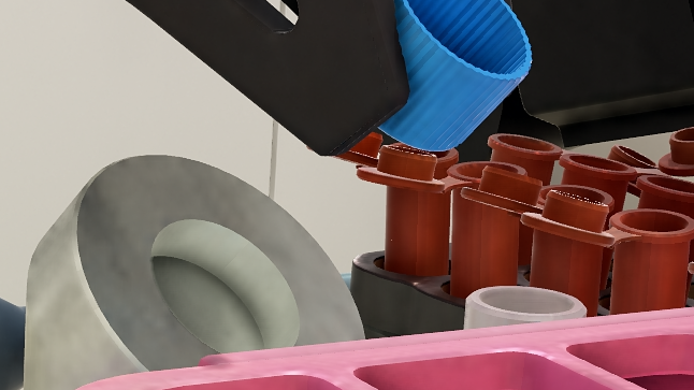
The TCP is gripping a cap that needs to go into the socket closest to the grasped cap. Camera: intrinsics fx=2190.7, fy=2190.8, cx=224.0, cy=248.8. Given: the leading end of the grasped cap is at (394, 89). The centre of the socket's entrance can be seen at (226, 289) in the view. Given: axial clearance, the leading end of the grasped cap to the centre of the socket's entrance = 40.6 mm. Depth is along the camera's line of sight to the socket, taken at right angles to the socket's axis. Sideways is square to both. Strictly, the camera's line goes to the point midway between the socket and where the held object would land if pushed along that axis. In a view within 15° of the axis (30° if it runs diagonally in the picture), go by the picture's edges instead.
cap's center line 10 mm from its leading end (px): (443, 37)
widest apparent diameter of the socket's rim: 176 px
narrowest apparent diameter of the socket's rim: 107 px
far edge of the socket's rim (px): (261, 251)
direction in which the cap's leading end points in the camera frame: [-0.54, 0.60, 0.59]
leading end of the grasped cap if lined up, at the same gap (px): (401, 100)
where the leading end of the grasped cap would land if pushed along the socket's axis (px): (220, 279)
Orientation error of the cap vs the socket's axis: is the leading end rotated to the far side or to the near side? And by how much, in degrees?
near side, 1.0°
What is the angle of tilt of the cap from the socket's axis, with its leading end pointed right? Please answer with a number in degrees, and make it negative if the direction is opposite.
0.0
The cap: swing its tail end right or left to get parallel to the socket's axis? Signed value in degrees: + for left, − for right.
0.0
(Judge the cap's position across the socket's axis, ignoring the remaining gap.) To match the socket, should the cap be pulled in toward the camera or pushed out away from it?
Pulled in
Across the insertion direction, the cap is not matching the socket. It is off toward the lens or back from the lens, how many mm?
Back from the lens, 0.9 mm.
